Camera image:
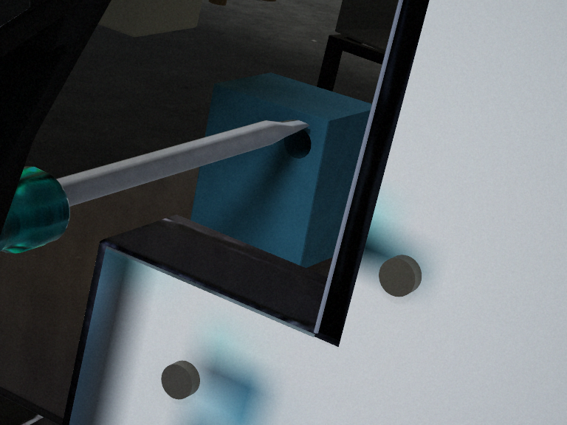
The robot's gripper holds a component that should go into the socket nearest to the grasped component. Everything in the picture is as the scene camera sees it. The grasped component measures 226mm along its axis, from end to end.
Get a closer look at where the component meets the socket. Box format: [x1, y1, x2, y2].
[230, 60, 360, 190]
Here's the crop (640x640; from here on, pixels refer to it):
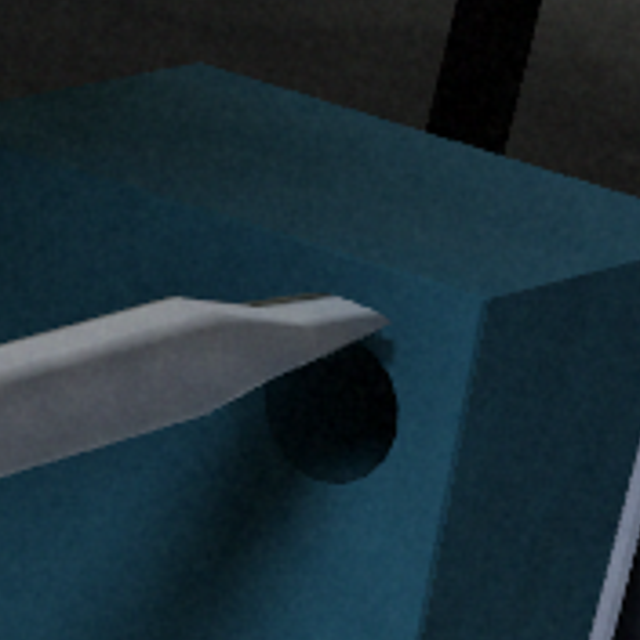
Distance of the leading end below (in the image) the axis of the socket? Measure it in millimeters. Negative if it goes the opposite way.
-5.8
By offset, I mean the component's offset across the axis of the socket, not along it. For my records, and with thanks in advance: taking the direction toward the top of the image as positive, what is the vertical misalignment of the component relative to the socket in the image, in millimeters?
+5.8 mm
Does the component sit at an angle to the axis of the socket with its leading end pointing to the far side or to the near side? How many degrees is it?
Near side, 1°
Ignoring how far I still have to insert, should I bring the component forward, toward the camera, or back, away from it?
I should bring it back.
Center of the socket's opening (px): [329, 407]
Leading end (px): [352, 308]
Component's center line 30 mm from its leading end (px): [109, 371]
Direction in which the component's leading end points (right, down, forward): [0.51, -0.18, 0.84]
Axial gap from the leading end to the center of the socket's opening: 3.1 mm
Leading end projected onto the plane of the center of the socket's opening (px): [376, 302]
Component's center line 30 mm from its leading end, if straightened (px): [112, 369]
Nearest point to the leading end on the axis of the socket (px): [306, 413]
